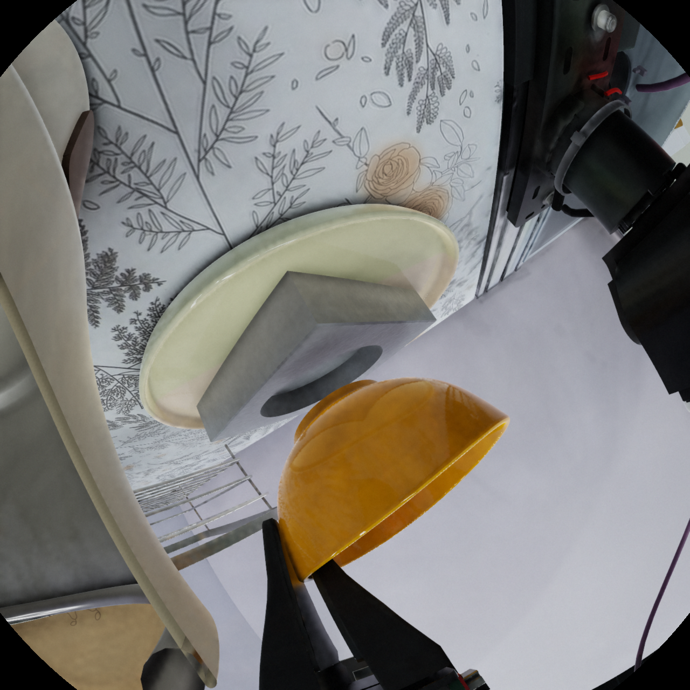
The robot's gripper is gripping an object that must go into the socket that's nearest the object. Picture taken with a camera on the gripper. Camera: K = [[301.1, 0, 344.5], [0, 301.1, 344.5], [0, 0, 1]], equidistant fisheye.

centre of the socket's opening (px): (323, 384)
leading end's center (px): (341, 419)
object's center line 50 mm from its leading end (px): (403, 498)
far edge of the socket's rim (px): (329, 395)
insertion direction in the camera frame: [-0.49, -0.82, 0.30]
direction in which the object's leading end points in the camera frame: [-0.55, -0.58, 0.60]
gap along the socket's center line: 26.9 mm
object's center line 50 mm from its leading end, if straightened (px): (390, 504)
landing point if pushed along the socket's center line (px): (315, 374)
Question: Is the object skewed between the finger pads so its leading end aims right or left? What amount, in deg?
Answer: left, 11°
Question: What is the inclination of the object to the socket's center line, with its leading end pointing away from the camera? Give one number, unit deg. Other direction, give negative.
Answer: +21
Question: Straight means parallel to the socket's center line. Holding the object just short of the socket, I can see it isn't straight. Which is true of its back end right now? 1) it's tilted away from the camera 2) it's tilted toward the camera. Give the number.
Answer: 2
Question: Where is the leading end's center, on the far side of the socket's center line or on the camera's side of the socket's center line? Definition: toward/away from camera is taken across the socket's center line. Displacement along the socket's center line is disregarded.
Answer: camera's side
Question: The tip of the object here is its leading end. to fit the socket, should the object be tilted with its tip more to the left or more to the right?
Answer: right
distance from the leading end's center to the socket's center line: 29.8 mm
